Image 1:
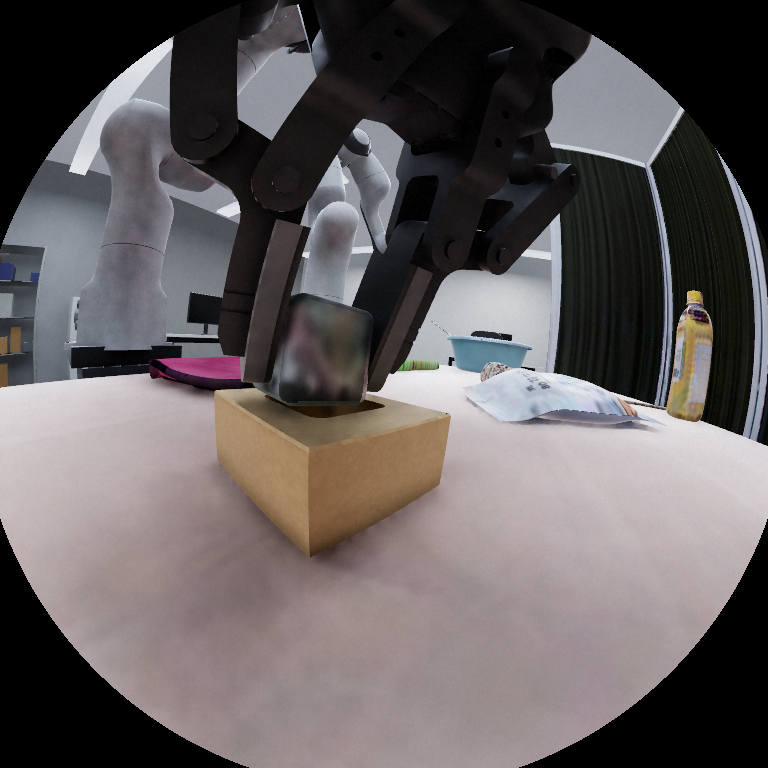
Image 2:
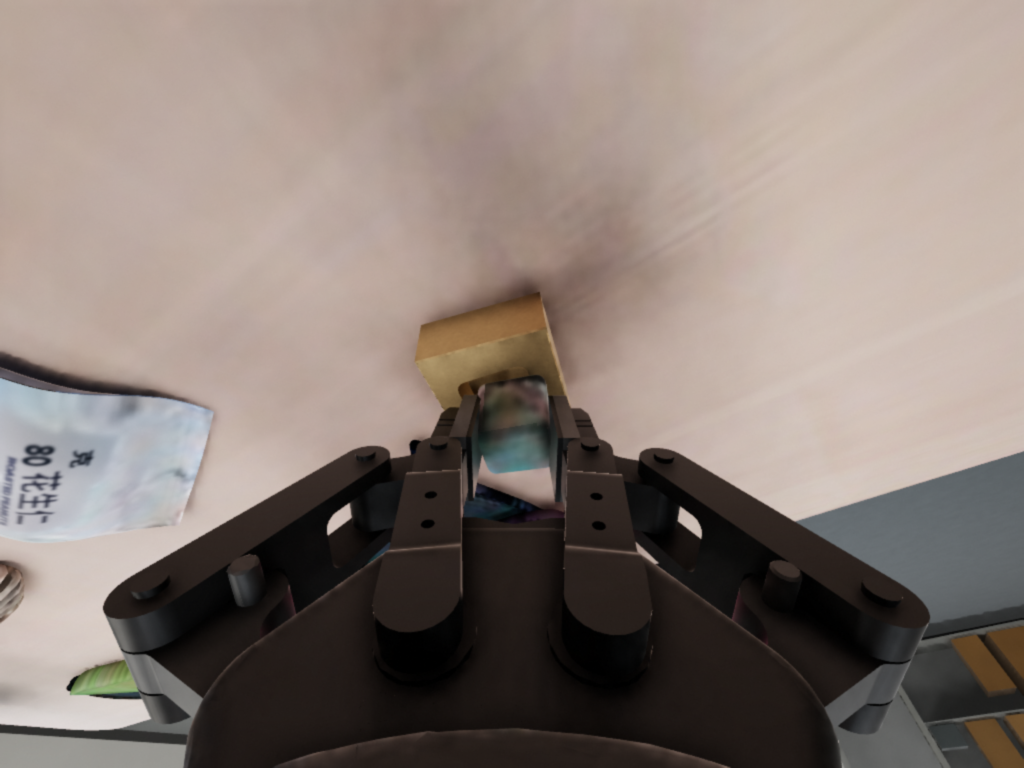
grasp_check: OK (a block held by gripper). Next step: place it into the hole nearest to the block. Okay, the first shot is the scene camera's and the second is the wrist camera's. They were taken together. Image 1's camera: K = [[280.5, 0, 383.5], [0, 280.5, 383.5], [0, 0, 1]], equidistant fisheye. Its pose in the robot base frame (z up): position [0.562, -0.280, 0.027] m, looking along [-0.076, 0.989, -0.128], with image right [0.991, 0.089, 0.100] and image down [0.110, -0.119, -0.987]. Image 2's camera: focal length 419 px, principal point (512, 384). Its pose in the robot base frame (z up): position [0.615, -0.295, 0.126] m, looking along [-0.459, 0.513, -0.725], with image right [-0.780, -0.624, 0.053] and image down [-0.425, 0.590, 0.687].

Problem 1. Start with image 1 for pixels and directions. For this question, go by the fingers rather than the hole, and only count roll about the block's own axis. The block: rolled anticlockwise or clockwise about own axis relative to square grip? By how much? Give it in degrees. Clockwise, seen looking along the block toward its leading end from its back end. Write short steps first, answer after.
Across its leading end, its midline runs from (264, 396) to (341, 398)
Square in the fingers, that would run from (261, 395) to (345, 400)
So it's rolled about 11° anticlockwise
=> 11° anticlockwise
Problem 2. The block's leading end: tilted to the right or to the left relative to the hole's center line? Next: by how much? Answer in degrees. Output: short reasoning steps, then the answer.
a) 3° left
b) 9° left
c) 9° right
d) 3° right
Leading end at (305, 397)
20 mm back along its center line: (315, 324)
If it were straight, that would be at (311, 323)
The difference has a component of 3.9 px to the right
At about 3.7 px/mm, that's 3.9 / 3.7 = 1.1 mm
Its back end leans asin(1.1 / 20) = 3° that way, so its leading end points to the left
=> a
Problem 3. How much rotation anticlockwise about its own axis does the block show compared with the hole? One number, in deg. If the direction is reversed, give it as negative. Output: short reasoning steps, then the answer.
Across its leading end, its midline runs from (264, 396) to (341, 398)
Matched to the hole, that would run from (265, 397) to (339, 398)
So it's rolled about 5° clockwise
=> -5
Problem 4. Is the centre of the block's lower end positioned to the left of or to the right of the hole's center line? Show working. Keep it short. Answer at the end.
Leading end at (305, 397), hole at (324, 400)
Gap along the axis ≈ 1.2 mm
Pushed straight in, it lands at (305, 402)
Its miss has a component of 18.2 px to the left
Scale that way ≈ 3.55 px/mm
Offset = 18.2 / 3.55 = 5.1 mm
=> left
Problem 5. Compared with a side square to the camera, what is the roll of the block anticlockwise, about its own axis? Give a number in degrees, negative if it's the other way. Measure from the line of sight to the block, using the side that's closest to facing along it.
30
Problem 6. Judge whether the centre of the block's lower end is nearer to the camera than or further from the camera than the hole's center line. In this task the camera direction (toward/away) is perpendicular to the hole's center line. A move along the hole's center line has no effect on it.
nearer
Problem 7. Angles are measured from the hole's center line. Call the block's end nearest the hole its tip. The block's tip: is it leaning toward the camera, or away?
toward
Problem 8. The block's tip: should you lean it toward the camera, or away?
away
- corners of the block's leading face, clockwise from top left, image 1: (249, 388), (319, 391), (370, 407), (285, 408)
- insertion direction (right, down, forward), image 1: [-0.10, 0.99, 0.13]
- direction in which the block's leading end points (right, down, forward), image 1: [-0.14, 0.99, 0.07]
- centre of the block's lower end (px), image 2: (516, 399)
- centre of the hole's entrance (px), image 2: (500, 400)
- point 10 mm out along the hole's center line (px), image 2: (501, 419)
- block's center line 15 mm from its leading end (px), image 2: (515, 429)
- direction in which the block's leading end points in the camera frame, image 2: [0.01, -0.71, 0.71]
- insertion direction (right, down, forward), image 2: [-0.05, -0.69, 0.72]
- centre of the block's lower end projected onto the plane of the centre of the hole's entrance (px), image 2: (515, 397)
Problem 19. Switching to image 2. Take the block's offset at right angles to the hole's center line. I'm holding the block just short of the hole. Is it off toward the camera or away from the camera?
It's off toward the camera.
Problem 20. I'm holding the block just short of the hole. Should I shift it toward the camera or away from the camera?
I should shift it away from the camera.
